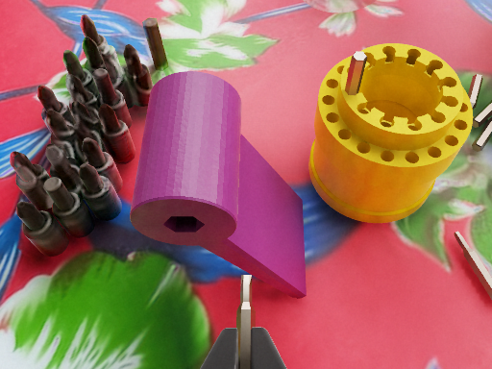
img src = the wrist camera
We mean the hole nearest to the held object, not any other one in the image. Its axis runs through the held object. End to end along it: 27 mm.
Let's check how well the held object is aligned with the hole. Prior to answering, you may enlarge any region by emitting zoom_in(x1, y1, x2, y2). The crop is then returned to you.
zoom_in(100, 79, 390, 369)
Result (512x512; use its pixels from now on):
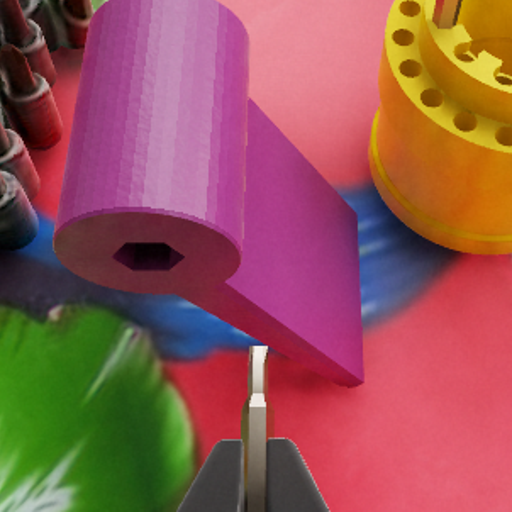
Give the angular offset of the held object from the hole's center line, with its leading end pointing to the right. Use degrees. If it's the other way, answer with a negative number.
-0.8
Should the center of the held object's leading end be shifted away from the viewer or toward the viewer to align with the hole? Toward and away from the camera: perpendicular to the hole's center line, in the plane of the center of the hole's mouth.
toward
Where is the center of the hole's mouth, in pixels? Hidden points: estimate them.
[148, 257]
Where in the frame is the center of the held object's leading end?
[258, 346]
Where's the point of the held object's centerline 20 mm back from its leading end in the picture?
[256, 495]
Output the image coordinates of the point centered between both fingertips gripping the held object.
[255, 476]
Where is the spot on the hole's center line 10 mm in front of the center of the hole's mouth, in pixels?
[141, 323]
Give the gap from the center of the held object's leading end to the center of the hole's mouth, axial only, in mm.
10.4 mm
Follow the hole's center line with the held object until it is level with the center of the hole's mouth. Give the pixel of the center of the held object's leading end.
[260, 279]
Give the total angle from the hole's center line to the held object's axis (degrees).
1.4°
